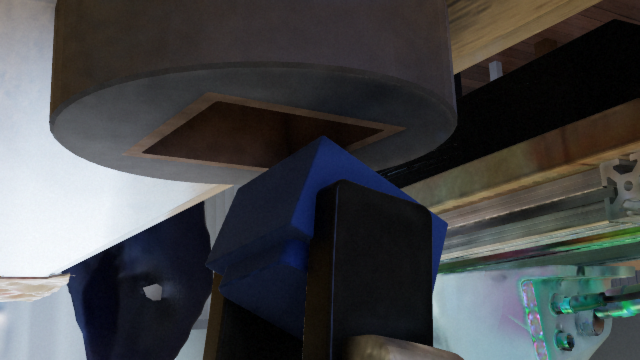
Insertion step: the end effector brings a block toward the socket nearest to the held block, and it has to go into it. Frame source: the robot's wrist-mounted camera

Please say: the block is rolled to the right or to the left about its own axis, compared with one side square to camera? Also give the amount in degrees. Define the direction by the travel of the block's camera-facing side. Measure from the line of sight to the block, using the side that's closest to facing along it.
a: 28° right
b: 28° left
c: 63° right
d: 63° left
a

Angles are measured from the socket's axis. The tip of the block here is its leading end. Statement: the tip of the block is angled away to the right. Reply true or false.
true

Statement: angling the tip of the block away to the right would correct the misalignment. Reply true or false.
false

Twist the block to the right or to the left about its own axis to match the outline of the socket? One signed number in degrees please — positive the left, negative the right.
0

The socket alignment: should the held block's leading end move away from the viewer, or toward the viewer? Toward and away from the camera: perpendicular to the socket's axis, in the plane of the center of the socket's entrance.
toward

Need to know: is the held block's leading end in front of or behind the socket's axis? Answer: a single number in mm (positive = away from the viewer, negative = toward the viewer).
+13.9

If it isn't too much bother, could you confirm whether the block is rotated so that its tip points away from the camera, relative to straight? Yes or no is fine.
Yes

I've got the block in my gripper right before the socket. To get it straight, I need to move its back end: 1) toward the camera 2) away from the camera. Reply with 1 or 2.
2
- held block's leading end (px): (338, 205)
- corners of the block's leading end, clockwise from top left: (237, 188), (323, 133), (449, 223), (350, 260)
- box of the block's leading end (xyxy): [237, 133, 449, 260]
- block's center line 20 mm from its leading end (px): (309, 292)
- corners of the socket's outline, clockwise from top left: (140, 153), (217, 100), (385, 130), (288, 170)
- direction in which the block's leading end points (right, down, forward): [0.28, -0.79, 0.54]
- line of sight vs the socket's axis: 74°
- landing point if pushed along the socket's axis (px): (336, 158)
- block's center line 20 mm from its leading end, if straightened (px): (343, 305)
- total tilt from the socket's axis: 28°
